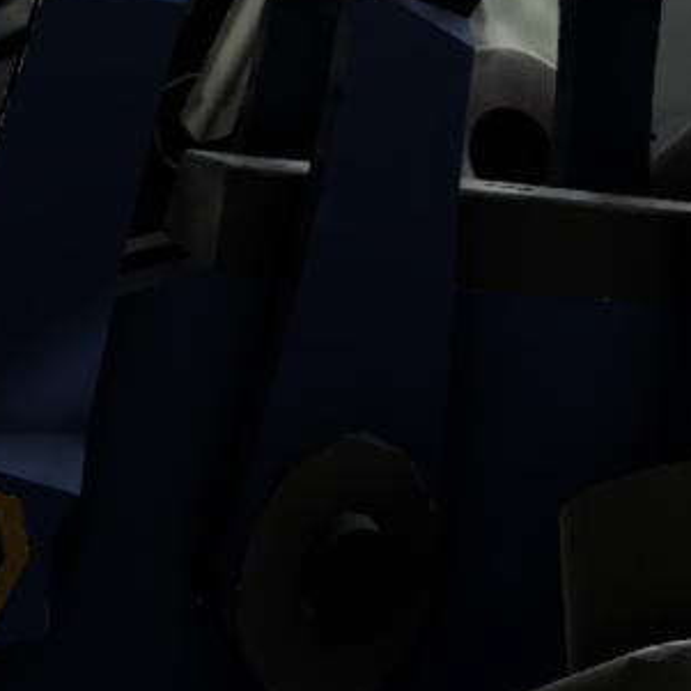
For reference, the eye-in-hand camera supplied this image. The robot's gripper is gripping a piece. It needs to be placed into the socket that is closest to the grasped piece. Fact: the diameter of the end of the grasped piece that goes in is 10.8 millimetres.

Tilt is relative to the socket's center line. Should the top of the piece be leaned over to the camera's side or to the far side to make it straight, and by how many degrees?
To the camera's side, 5 degrees.
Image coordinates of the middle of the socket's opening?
(199, 127)
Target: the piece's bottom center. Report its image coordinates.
(204, 122)
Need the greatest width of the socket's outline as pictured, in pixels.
89
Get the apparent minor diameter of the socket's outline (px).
81
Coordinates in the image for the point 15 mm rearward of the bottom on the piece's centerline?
(227, 79)
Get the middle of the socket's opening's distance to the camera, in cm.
24.2 cm
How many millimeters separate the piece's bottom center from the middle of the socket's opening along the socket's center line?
3 mm
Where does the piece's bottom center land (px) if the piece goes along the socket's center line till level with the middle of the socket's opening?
(200, 129)
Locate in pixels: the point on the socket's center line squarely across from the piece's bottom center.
(203, 120)
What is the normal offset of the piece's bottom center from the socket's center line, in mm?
0
